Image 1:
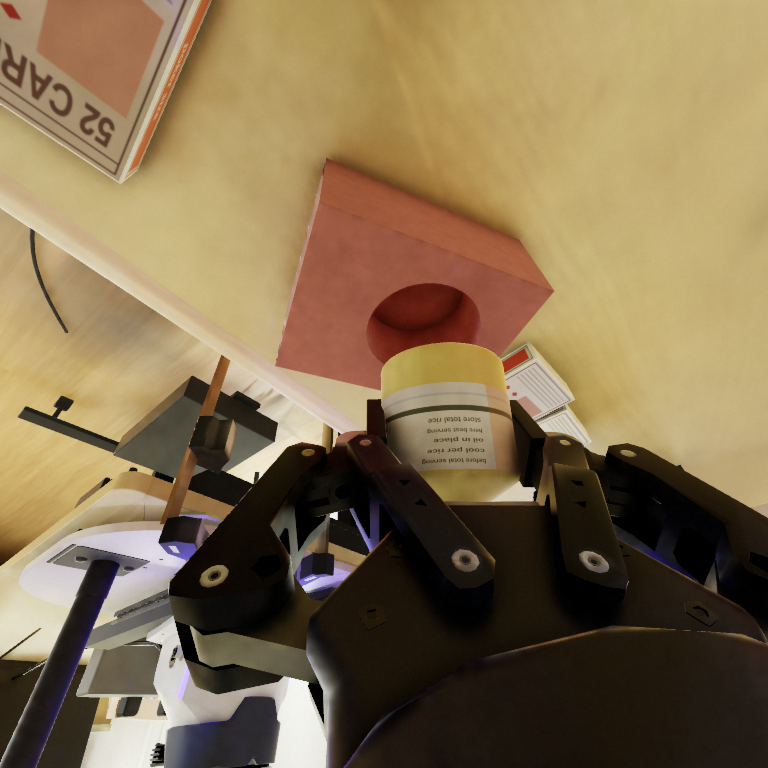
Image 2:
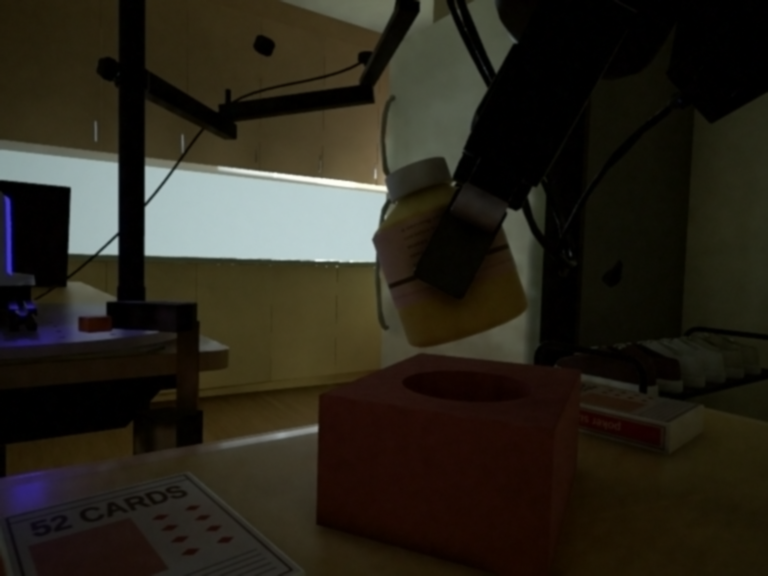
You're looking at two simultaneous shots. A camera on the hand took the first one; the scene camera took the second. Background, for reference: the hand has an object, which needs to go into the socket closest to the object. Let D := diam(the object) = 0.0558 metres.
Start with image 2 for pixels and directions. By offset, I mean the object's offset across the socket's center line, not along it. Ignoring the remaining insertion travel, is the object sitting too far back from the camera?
No.
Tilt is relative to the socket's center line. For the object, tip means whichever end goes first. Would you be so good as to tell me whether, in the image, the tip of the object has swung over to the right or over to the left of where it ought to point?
It has swung 21° over to the right.
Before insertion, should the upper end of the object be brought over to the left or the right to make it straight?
right
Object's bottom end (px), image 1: (440, 367)
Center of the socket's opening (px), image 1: (423, 333)
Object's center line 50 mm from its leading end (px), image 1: (449, 478)
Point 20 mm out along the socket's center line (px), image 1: (429, 360)
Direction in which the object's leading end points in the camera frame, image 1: [-0.01, -0.92, 0.39]
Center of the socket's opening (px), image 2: (466, 384)
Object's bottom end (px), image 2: (469, 329)
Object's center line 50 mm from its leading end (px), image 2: (432, 221)
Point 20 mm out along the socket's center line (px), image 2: (468, 339)
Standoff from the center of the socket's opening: 25.2 mm
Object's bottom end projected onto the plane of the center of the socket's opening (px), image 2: (467, 386)
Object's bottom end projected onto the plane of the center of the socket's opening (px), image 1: (432, 333)
